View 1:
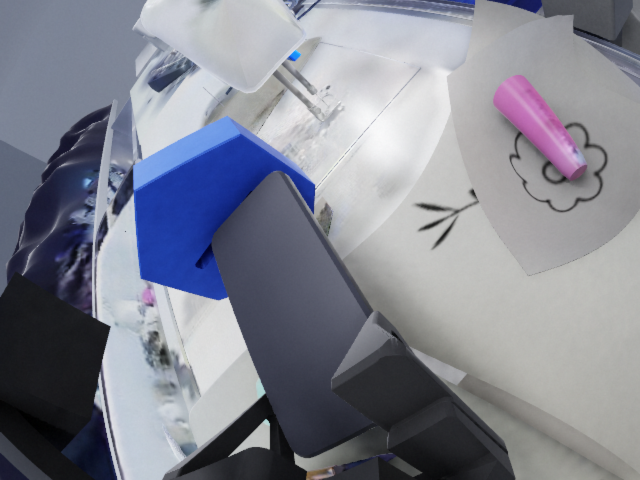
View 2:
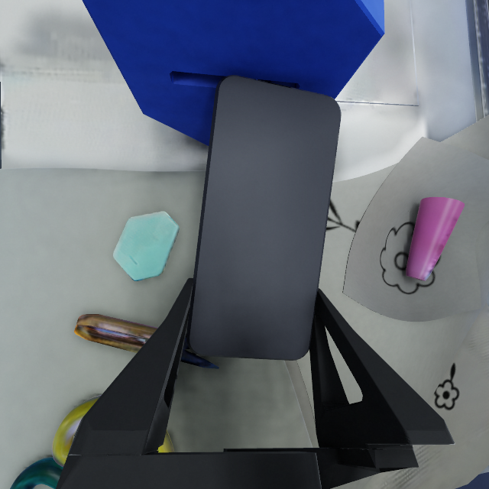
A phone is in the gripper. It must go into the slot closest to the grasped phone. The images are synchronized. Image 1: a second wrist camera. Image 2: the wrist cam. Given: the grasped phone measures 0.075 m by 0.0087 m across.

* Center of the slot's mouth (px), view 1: [225, 231]
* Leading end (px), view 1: [243, 204]
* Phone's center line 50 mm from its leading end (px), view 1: [268, 259]
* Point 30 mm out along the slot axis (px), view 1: [237, 258]
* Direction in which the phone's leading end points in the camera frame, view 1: [-0.43, -0.71, 0.55]
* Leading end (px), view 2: [281, 88]
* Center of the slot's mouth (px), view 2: [236, 83]
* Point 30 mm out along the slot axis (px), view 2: [236, 133]
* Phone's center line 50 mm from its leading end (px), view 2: [271, 173]
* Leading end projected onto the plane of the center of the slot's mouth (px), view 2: [281, 82]
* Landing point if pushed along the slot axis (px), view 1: [242, 202]
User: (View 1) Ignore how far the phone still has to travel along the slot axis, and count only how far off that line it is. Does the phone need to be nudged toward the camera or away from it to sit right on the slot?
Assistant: Away from it
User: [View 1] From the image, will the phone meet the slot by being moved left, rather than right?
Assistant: Yes
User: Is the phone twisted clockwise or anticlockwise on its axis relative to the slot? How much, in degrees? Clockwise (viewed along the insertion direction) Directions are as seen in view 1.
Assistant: Clockwise, 1°
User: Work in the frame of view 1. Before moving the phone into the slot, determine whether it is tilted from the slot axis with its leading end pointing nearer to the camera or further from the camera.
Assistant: Nearer
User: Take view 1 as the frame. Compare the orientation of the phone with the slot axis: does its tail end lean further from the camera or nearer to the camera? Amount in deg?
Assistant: Further, 7°
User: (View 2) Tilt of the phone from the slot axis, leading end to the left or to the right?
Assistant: Right
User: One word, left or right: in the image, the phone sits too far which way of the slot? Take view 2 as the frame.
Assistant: right
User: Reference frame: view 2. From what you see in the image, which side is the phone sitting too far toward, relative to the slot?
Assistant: The right
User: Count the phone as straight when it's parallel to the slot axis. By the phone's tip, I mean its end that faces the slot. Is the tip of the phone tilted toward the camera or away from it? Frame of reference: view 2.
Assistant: toward
